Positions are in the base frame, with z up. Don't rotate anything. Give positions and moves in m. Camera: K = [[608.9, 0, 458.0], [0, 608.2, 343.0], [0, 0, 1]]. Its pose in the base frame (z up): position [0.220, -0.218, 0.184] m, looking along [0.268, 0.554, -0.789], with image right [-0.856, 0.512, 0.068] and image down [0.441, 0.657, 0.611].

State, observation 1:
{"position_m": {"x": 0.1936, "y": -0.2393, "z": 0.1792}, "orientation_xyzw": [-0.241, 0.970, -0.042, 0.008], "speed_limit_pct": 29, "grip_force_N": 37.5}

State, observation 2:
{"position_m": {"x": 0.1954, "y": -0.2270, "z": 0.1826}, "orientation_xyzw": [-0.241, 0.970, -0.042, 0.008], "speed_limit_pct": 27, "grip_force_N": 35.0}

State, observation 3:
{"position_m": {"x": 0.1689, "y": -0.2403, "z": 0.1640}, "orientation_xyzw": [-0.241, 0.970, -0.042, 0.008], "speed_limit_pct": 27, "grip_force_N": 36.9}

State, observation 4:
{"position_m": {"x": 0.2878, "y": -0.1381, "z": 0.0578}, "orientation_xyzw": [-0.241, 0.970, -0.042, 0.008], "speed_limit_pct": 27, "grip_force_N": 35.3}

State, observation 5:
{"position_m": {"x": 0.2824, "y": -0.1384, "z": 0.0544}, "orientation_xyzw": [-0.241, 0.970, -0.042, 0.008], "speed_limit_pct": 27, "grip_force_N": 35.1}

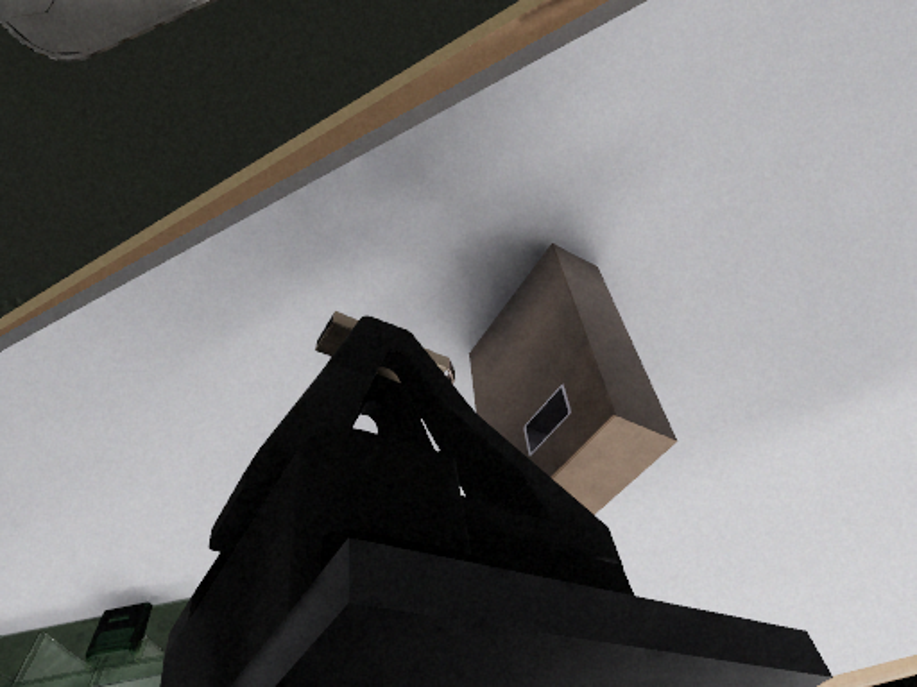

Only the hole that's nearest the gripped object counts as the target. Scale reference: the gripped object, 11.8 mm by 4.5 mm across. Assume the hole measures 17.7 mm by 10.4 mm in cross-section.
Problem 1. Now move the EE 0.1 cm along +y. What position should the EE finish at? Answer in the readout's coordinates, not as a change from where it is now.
{"x": 0.2824, "y": -0.1374, "z": 0.0544}
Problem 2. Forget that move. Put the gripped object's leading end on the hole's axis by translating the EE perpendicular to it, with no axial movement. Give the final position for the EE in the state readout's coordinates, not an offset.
{"x": 0.2773, "y": -0.1412, "z": 0.0630}
